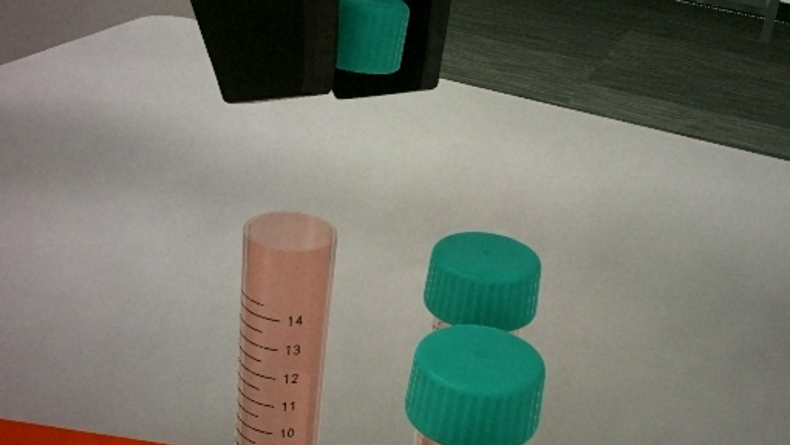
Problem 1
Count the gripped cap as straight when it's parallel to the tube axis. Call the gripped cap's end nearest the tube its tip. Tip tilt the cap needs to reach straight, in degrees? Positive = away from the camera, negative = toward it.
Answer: +3°
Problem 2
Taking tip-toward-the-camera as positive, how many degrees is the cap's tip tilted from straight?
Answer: 3 degrees
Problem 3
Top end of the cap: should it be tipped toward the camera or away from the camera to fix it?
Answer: toward
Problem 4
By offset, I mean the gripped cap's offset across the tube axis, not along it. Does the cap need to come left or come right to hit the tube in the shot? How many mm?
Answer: Left, 5.6 mm
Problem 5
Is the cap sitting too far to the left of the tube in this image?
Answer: No
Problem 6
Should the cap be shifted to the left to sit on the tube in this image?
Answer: Yes
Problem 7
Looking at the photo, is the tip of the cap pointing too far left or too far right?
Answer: It's pointing too far left.
